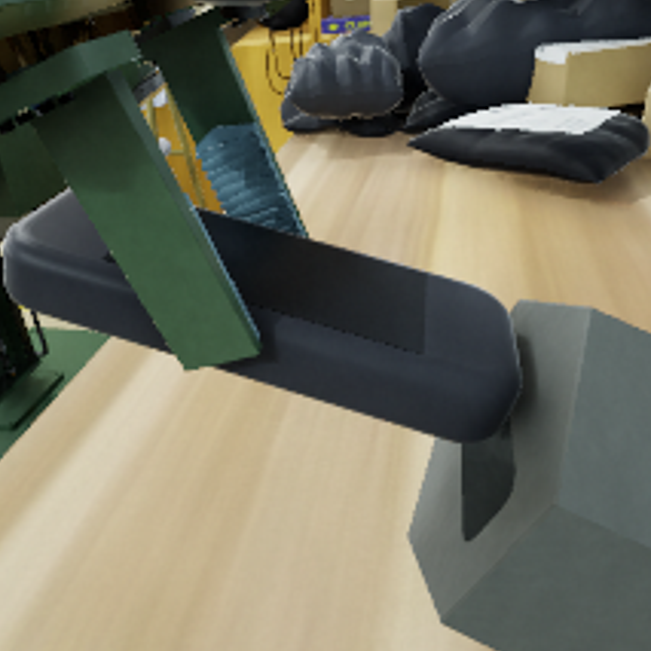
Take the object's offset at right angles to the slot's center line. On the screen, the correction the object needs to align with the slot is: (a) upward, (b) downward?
(b) downward
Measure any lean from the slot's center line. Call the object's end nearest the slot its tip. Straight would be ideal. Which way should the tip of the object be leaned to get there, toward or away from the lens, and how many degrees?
Away from the lens, 4°
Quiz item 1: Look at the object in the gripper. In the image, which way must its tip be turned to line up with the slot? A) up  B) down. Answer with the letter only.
B
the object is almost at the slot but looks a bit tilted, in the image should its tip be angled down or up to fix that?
its tip should be angled down.
